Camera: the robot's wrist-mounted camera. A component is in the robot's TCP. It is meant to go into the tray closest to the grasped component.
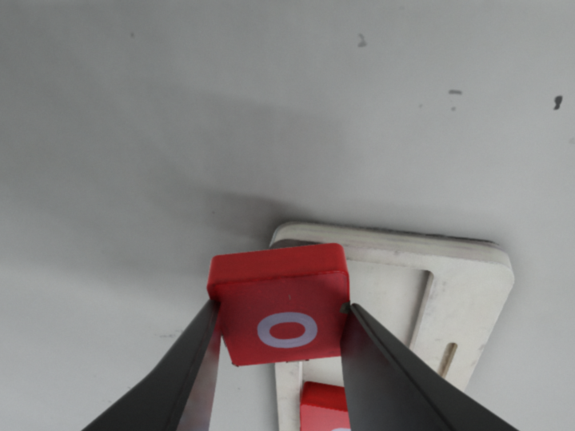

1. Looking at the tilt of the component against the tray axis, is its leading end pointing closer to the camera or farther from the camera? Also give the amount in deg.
farther, 1°

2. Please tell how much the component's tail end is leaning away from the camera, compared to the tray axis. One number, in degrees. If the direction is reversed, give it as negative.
-1

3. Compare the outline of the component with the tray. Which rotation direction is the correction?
Clockwise

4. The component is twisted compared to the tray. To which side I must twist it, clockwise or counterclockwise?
Clockwise

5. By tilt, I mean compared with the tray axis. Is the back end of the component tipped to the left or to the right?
right

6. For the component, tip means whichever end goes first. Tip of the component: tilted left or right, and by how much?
Left by 13°

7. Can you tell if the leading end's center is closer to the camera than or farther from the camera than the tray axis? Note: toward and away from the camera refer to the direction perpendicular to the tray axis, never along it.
closer

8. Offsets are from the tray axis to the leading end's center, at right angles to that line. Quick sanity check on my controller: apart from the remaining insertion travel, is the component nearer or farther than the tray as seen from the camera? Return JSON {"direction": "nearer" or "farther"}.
{"direction": "nearer"}

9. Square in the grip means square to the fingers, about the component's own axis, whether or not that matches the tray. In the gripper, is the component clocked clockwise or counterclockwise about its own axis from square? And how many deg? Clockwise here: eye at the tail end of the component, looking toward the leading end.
counterclockwise, 12°

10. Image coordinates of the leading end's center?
(284, 294)

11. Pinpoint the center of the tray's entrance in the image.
(354, 344)

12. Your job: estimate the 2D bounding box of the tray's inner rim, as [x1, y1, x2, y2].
[299, 254, 436, 411]

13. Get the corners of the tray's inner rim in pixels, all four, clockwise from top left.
(299, 254), (436, 271), (395, 411), (299, 394)

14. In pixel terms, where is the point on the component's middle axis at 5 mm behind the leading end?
(284, 309)

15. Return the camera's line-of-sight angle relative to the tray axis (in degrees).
54°

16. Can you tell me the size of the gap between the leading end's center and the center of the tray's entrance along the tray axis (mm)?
8.5 mm

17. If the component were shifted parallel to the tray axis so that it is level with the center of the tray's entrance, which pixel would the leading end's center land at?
(290, 271)
